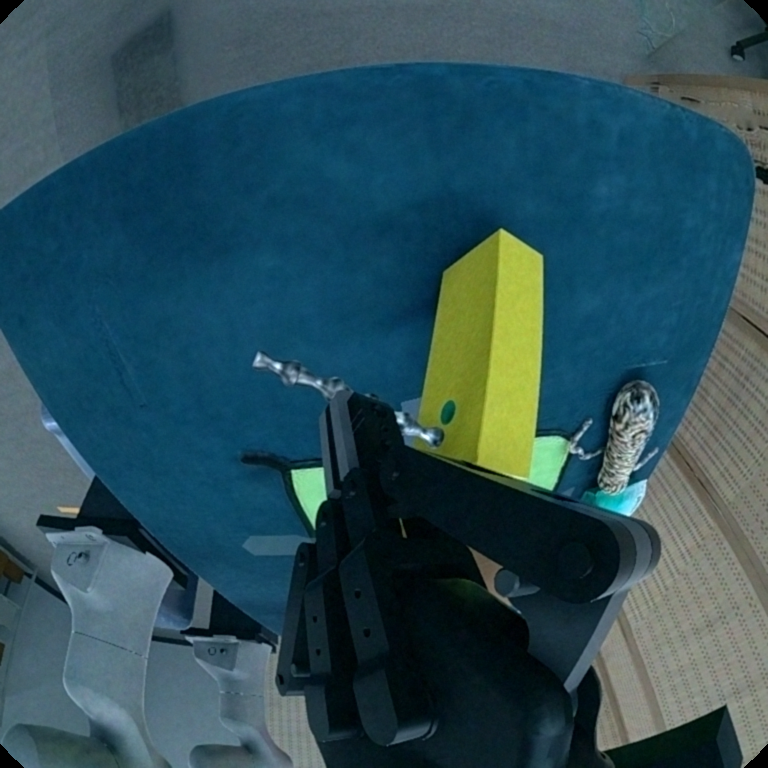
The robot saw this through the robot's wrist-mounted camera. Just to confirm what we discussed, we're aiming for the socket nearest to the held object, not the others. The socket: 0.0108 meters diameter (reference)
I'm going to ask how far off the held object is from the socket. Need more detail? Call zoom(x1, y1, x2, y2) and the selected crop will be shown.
zoom(340, 370, 490, 520)
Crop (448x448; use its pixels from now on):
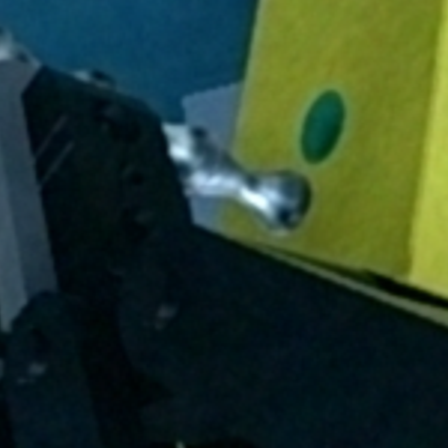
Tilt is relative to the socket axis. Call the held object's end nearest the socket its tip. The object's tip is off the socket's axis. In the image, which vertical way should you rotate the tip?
Up
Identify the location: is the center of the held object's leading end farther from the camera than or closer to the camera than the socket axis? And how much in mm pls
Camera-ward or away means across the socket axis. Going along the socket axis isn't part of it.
10 mm closer
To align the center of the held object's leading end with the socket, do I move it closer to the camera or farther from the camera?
farther
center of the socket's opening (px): [322, 127]
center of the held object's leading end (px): [291, 205]
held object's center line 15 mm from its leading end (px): [210, 170]
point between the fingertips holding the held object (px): [44, 155]
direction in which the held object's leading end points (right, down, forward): [0.83, 0.39, 0.40]
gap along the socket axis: 7 mm
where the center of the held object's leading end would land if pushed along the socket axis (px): [331, 215]
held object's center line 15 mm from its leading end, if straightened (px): [203, 180]
